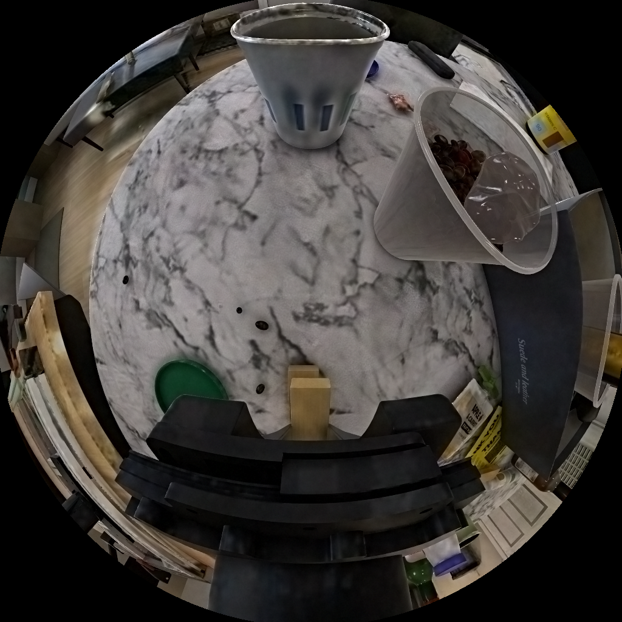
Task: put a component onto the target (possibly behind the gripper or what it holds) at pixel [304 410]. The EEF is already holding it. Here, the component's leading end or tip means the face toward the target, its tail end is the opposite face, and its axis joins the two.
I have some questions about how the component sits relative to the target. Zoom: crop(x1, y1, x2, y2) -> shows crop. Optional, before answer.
crop(210, 330, 410, 530)
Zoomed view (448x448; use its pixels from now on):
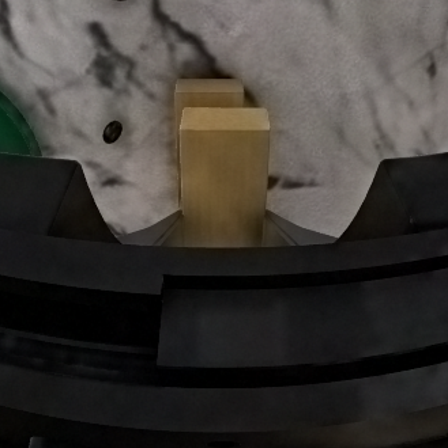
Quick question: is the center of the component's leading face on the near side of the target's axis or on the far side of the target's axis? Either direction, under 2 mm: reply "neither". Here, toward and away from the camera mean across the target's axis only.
Near side
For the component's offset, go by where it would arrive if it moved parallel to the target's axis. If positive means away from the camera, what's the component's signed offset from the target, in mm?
-6 mm
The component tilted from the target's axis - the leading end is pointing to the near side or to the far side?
Near side
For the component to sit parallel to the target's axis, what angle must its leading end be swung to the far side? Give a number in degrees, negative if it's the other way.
2.9
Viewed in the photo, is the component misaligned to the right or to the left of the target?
Right
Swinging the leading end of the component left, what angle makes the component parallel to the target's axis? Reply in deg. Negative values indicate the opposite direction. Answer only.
0.9
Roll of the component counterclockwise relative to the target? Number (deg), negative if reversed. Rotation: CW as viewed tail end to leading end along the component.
-0.6
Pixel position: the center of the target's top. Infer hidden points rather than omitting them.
(210,180)
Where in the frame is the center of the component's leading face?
(223,204)
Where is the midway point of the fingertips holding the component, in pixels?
(220,220)
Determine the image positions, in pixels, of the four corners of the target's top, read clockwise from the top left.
(173,91), (245,91), (242,252), (180,252)
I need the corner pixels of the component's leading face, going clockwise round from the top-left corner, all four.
(183,106), (266,107), (256,279), (188,278)
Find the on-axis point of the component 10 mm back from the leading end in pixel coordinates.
(223,222)
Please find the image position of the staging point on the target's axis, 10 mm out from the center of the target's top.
(210,194)
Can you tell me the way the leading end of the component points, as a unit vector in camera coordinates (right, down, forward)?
[0.00, -0.14, 0.99]
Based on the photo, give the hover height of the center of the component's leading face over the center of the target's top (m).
0.025 m
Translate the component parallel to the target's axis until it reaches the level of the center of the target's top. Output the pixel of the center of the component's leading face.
(222,168)
